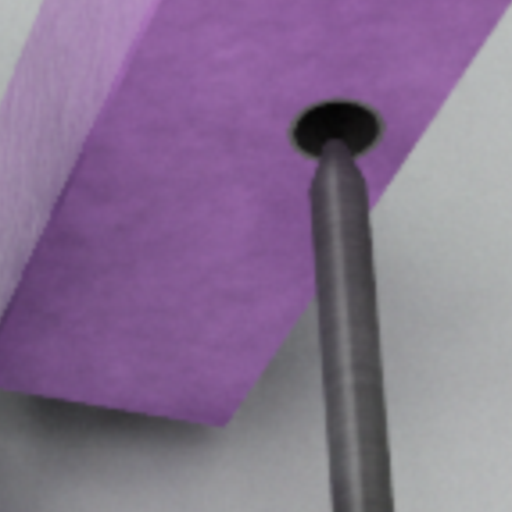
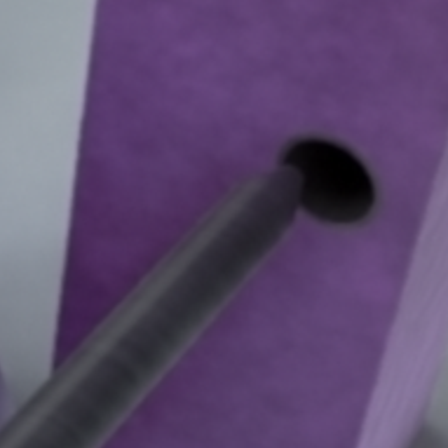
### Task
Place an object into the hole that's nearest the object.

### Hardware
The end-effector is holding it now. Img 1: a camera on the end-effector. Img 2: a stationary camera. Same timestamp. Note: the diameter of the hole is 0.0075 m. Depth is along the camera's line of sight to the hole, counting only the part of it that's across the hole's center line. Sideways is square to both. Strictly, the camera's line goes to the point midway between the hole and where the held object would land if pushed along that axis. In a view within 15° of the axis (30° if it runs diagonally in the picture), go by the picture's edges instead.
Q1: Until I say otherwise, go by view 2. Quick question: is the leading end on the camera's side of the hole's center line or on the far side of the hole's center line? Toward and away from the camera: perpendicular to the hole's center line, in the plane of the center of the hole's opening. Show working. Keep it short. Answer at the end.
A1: View 2: leading end at (294, 174), hole at (328, 182)
View 1: leading end at (334, 143), hole at (336, 131)
Let g be the gap along the axis, d the offset away from view 2's camera, and s the offset to the right in view 2
s ≈ -2.3 mm
In view 2 it looks 1.1 mm out along the axis: 0.69 g + 0.72 d + 0.01 s = 1.1
In view 1 it looks -0.2 mm across the axis (right is positive): -0.71 d + 0.71 s = -0.2
Solving: g = 3.7 mm, d = -2.0 mm
=> Camera's side
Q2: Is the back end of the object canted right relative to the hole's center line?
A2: No
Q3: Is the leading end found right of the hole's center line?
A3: No
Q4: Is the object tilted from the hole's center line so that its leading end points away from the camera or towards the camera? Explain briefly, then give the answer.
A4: If it were straight, the object would be seen about 44° from end-on
It's seen about 42° from end-on
Its back end leans 44 - 42 = 2° towards the camera, so its leading end points away from the camera
=> Away
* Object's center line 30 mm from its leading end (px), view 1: (357, 435)
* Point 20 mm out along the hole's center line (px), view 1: (350, 326)
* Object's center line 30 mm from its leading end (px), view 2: (72, 413)
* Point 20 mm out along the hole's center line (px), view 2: (201, 342)
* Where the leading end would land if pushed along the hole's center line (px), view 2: (315, 147)
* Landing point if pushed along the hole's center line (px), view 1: (332, 108)
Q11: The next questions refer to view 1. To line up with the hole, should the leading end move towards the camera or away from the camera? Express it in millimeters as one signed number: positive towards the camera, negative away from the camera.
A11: -3.0
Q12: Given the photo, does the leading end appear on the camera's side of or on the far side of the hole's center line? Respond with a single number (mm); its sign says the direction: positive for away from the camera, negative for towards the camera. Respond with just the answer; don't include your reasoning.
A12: -3.0
